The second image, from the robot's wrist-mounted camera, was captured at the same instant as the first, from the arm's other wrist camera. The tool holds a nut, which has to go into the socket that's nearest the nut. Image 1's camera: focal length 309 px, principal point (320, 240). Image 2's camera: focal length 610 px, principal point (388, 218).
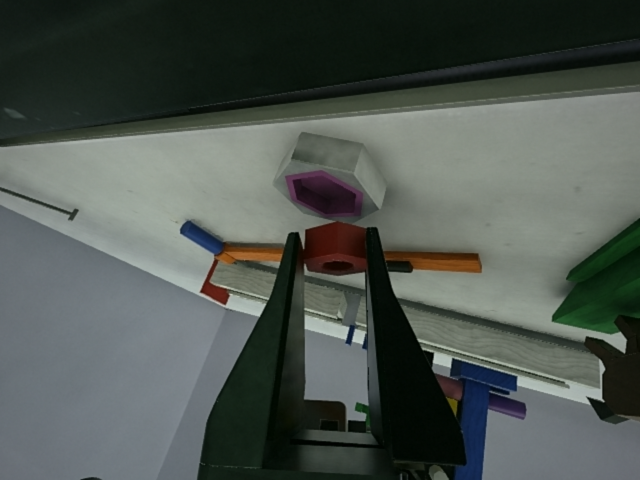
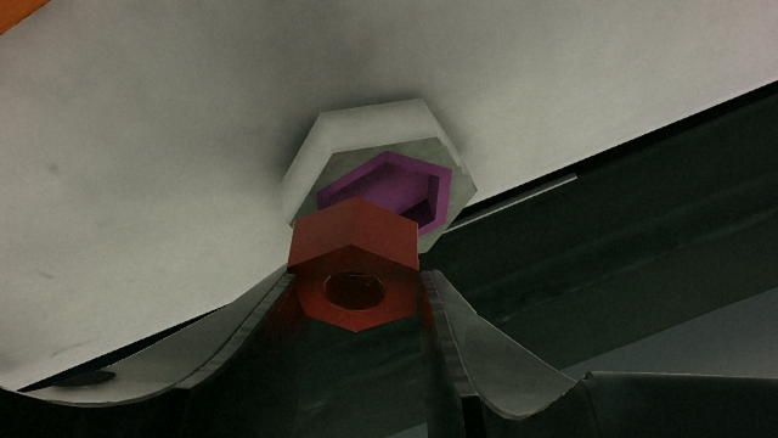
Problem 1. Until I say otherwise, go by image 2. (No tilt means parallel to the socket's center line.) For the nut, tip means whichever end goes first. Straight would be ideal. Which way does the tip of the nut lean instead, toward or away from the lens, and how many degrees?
Away from the lens, 4°
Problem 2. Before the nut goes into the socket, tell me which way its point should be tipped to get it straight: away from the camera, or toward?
Toward
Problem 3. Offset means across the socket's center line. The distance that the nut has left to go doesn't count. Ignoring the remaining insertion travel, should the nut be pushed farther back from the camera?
Yes.
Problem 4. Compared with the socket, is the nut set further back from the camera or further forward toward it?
Further forward
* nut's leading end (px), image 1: (338, 236)
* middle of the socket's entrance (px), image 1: (324, 196)
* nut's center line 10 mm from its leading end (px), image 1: (338, 257)
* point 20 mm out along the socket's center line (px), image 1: (311, 235)
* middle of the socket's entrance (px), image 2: (385, 208)
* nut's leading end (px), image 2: (357, 244)
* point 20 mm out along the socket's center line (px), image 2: (405, 267)
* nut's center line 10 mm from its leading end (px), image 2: (354, 277)
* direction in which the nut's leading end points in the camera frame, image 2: [0.02, -0.73, 0.69]
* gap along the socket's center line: 14.9 mm
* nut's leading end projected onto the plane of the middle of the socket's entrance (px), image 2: (344, 200)
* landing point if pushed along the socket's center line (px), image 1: (346, 208)
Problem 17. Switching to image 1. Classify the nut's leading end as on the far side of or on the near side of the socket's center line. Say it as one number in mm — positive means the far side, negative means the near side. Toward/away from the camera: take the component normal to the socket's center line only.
3.8
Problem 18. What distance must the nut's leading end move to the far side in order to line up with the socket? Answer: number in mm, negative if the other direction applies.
-3.8
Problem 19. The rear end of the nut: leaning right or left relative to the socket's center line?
right
